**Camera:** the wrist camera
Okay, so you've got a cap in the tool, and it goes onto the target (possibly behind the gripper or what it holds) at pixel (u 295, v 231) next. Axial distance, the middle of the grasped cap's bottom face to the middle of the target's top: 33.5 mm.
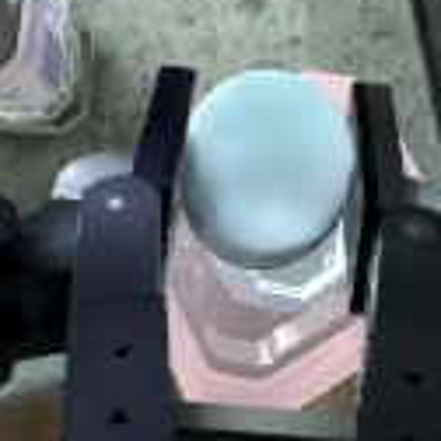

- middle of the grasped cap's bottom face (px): [264, 178]
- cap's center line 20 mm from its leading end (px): [268, 162]
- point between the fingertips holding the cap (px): [270, 113]
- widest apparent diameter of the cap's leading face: 177 px
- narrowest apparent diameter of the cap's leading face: 166 px
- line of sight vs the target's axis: 2°
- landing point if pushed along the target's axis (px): [262, 186]
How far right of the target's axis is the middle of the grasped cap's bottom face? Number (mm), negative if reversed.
-7.4
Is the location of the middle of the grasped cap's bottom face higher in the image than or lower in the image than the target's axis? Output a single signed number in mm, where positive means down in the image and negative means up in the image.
-9.1
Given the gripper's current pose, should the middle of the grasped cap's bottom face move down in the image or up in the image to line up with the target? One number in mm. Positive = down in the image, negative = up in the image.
9.1
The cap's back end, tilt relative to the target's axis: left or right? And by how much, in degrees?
right, 1°
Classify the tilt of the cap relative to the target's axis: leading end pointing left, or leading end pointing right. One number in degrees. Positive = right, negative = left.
-1
